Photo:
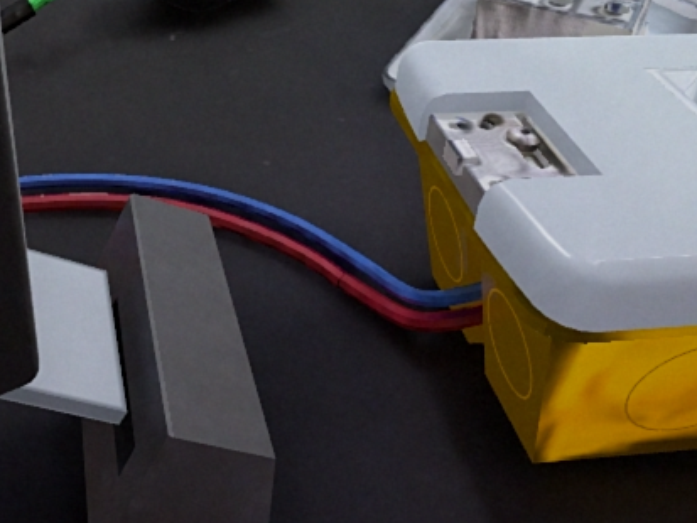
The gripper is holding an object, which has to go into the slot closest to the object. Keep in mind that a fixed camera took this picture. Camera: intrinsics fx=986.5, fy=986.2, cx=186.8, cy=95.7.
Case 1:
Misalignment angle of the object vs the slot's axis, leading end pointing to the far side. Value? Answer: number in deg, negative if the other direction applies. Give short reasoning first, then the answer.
If it were straight, the object would be seen about 72° from end-on
It's seen about 68° from end-on
Its rear end leans 72 - 68 = 4° to the near side, so its leading end points to the far side
So: 4
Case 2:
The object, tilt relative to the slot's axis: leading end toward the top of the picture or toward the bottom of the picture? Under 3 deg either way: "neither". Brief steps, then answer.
Leading end at (112, 341)
10 mm back along its center line: (47, 325)
If it were straight, that would be at (46, 326)
The difference has a component of 1.1 px toward the top of the picture
At about 7.38 px/mm, that's 1.1 / 7.38 = 0.1 mm
Its rear end leans asin(0.1 / 10) = 1° that way, so its leading end points toward the bottom of the picture
So: neither
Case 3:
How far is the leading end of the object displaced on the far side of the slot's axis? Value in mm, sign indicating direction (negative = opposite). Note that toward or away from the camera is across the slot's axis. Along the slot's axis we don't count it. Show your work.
Leading end at (112, 341), slot at (117, 379)
Gap along the axis ≈ 3.9 mm
Pushed straight in, it lands at (137, 347)
Its miss has a component of 12.2 px to the near side
Scale that way ≈ 2.19 px/mm
Offset = 12.2 / 2.19 = 5.6 mm
So: -5.6
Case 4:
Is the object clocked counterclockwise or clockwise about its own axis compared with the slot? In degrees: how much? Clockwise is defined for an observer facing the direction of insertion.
clockwise, 3 deg
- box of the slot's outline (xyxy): [103, 296, 135, 477]
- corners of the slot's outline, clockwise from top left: (117, 296), (135, 447), (118, 477), (103, 324)
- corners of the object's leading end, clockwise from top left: (106, 270), (127, 412), (118, 424), (99, 282)
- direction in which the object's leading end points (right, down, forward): [0.87, 0.32, 0.38]
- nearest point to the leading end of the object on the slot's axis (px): (92, 373)
